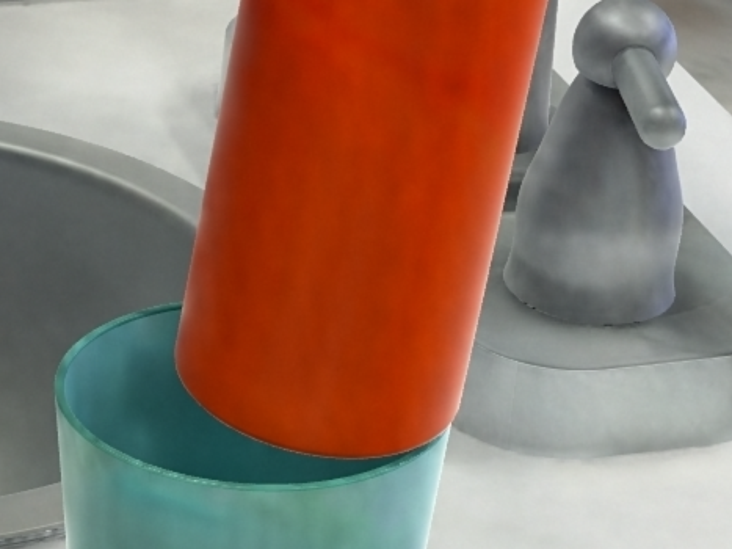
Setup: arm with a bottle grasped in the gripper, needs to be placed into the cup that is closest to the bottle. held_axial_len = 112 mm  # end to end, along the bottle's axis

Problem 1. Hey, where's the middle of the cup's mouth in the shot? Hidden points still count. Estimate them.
[255, 389]
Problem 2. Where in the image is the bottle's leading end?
[316, 382]
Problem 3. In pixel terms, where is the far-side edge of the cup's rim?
[262, 304]
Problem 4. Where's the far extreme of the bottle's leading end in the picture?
[321, 309]
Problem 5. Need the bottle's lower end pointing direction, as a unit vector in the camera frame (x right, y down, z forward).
[-0.17, 0.83, 0.53]
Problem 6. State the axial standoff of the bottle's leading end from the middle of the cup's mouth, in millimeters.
2.8
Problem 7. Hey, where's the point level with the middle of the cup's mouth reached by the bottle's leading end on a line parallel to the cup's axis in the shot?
[314, 402]
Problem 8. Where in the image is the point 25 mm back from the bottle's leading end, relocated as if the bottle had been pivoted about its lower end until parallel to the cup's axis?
[329, 194]
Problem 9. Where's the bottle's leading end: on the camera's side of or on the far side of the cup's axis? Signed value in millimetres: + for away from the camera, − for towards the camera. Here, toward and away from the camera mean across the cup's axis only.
-2.2
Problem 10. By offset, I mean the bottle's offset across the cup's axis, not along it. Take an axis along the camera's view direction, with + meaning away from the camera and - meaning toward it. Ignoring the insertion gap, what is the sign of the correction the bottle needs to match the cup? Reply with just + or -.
+
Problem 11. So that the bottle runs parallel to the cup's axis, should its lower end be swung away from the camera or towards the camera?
towards
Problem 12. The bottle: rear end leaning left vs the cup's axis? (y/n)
no
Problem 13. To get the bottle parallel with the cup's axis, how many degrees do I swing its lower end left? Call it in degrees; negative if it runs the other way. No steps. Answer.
-6
